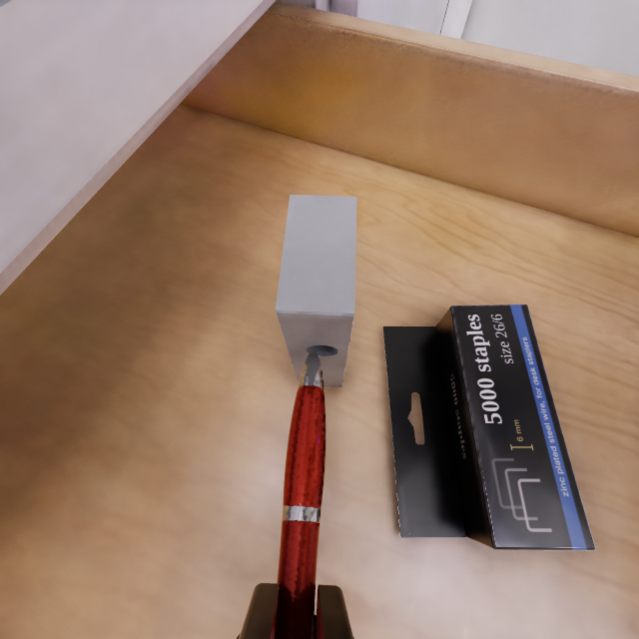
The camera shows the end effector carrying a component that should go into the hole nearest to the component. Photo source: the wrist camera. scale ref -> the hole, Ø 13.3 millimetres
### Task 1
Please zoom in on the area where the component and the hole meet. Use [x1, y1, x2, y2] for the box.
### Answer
[230, 280, 400, 450]
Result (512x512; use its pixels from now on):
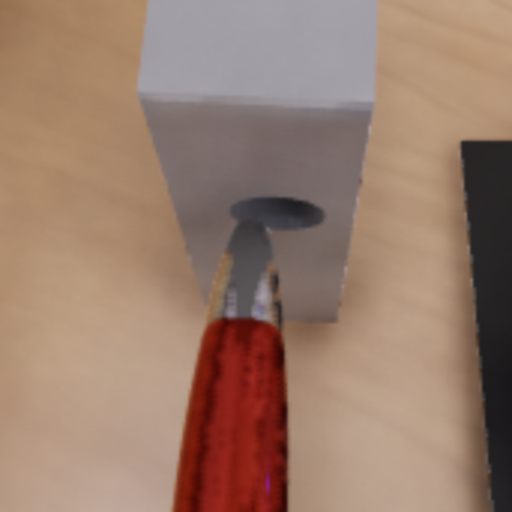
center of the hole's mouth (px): (277, 214)
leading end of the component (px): (251, 223)
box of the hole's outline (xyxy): [228, 197, 326, 229]
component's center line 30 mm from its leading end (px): (234, 457)
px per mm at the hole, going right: 7.4
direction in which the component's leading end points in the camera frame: [0.06, -0.83, 0.55]
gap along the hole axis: 2.7 mm
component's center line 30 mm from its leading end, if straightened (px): (234, 464)
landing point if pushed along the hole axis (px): (252, 204)

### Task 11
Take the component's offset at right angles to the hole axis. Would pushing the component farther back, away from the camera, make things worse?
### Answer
No

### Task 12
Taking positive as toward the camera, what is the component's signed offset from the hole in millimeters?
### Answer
+3.4 mm

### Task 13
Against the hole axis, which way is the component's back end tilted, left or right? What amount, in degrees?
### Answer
0 degrees

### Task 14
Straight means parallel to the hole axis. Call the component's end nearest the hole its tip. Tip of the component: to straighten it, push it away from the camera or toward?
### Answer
Toward

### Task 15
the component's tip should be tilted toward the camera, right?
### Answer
yes
